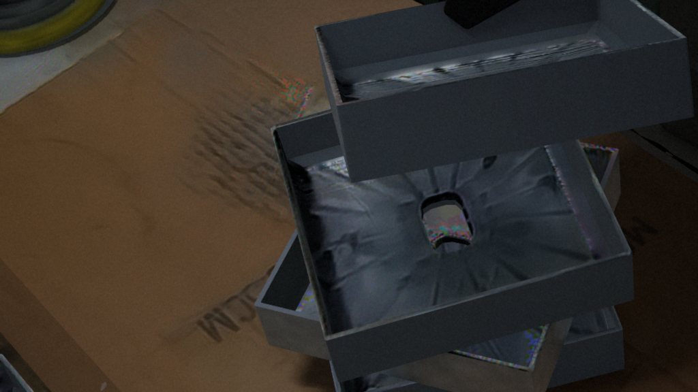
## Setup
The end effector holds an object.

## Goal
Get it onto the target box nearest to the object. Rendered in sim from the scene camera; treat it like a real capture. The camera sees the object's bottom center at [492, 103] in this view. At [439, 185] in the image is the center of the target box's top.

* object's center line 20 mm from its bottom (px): [484, 57]
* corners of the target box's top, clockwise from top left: [269, 125], [537, 51], [634, 255], [324, 342]
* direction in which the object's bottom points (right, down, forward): [0.18, 0.92, 0.35]
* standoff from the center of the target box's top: 44.2 mm
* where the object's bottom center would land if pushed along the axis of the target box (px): [501, 174]
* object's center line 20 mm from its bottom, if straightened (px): [487, 68]
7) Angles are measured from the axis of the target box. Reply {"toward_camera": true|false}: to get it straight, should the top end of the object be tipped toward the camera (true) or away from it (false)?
{"toward_camera": true}
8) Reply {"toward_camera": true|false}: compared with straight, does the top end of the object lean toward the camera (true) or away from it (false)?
{"toward_camera": false}
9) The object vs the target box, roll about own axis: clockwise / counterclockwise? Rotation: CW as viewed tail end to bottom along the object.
clockwise
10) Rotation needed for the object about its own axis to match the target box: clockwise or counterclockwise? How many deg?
2.3° counterclockwise
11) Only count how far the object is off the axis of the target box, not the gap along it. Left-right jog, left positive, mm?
27.9 mm
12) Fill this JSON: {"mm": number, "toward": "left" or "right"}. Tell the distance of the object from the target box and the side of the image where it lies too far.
{"mm": 27.9, "toward": "right"}
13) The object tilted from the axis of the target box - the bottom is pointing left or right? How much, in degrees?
0.2° right
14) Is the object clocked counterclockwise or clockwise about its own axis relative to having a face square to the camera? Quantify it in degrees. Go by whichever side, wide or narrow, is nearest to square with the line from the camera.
7.8° counterclockwise
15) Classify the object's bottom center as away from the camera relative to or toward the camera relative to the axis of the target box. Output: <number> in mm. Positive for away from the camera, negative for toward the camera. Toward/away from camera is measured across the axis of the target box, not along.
0.8
